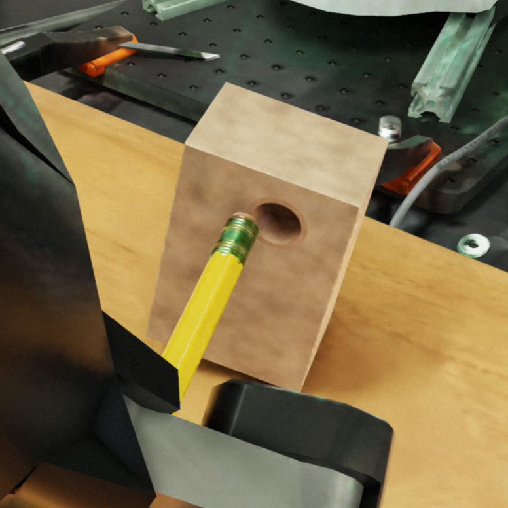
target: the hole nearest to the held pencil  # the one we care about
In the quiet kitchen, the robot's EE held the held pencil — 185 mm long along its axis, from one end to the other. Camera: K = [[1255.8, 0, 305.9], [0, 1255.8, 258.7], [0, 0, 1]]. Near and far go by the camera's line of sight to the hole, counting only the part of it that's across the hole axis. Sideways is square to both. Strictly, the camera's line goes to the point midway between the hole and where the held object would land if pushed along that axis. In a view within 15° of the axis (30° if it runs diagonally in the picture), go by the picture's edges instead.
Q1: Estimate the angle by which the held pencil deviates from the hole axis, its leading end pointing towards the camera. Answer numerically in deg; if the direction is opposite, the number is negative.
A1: +4
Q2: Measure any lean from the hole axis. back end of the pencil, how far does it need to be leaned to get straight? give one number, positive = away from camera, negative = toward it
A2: -4°
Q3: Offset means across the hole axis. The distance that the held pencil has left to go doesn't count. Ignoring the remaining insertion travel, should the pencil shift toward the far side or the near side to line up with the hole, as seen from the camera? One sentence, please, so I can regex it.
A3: It should shift toward the far side.
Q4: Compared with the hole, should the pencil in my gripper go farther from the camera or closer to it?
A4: It should go farther from the camera.
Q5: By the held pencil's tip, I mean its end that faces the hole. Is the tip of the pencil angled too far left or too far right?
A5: Too far left
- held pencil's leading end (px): (247, 218)
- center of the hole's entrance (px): (276, 223)
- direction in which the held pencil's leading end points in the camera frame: [0.26, -0.64, 0.73]
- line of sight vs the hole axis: 38°
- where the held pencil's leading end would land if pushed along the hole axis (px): (259, 196)
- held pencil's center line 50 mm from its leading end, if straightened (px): (181, 339)
